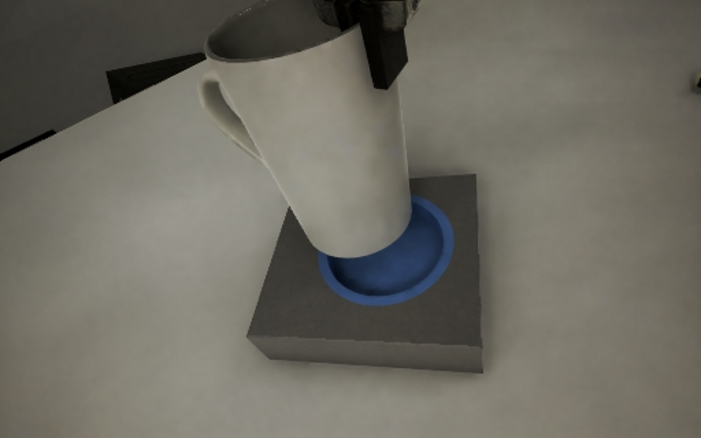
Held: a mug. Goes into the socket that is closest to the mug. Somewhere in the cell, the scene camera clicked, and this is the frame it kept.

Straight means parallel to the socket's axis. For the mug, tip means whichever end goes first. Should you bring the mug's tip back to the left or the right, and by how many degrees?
The right, 3°
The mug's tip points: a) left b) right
a
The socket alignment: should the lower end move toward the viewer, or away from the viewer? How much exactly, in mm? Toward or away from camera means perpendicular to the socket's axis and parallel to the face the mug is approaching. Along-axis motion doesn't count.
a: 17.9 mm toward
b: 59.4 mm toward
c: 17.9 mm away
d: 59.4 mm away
a
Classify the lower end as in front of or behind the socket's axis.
behind
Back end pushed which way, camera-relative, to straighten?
Toward the camera.
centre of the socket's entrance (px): [383, 243]
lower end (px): [357, 216]
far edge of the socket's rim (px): [368, 203]
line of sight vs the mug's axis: 47°
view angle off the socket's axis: 38°
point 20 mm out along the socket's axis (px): [376, 224]
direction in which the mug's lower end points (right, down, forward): [0.23, 0.69, 0.68]
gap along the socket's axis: 13.0 mm
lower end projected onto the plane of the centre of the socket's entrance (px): [362, 228]
